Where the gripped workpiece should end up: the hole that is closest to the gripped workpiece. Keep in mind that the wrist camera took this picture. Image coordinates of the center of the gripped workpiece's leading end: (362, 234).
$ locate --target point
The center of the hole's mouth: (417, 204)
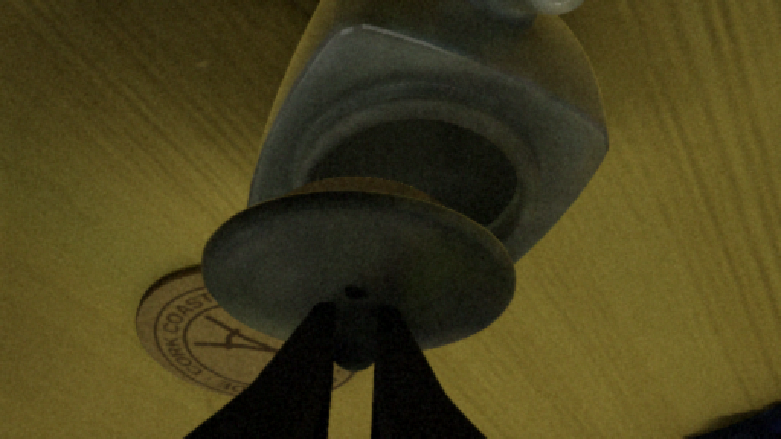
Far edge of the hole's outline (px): (411, 272)
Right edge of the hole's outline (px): (522, 210)
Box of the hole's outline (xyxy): [313, 121, 522, 272]
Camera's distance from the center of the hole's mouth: 13.3 cm
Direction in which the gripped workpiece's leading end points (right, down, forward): [0.04, -0.83, 0.56]
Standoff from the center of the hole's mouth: 8 mm
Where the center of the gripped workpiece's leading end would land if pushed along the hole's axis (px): (365, 204)
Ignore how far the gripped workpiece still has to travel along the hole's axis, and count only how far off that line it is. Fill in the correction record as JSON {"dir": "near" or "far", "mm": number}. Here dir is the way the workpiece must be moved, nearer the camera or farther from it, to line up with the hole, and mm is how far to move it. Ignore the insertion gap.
{"dir": "near", "mm": 1}
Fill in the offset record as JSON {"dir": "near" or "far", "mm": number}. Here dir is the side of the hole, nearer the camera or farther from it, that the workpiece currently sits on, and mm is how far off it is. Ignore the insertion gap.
{"dir": "far", "mm": 1}
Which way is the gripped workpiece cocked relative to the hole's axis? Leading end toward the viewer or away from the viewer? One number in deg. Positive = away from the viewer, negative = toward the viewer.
-10
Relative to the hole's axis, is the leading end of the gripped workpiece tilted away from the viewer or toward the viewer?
Toward
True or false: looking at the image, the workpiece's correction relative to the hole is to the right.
True
